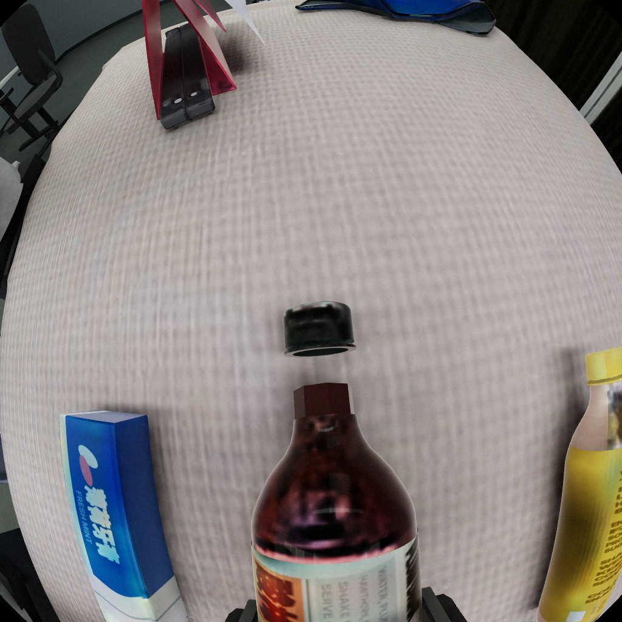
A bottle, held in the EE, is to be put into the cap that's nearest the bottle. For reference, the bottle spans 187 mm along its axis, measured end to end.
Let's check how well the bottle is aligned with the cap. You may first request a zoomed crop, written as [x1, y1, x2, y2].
[170, 282, 510, 622]
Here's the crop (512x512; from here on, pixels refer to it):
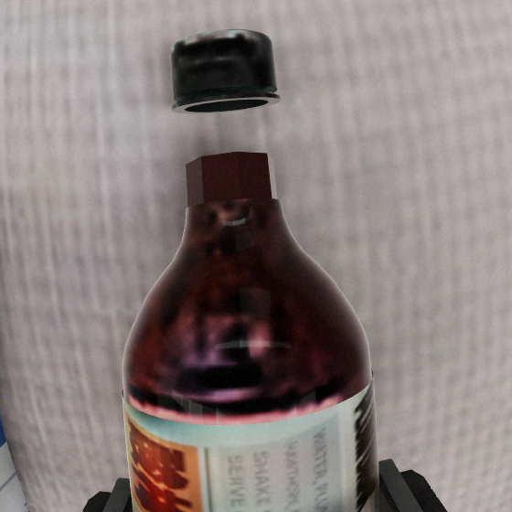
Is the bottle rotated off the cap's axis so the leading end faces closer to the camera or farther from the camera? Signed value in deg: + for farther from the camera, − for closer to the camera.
14
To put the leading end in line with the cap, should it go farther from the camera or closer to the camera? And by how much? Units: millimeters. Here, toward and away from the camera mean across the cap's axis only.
Unclear from this view: probably between 6.0 mm closer and 4.0 mm farther. I'd look again from closer, or from another side.
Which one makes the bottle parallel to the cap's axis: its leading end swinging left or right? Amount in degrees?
0°
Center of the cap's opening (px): [226, 106]
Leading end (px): [230, 162]
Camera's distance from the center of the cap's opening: 11.9 cm
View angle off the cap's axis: 83°
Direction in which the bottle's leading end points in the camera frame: [-0.07, -0.87, 0.48]
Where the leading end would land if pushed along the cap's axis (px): [225, 107]
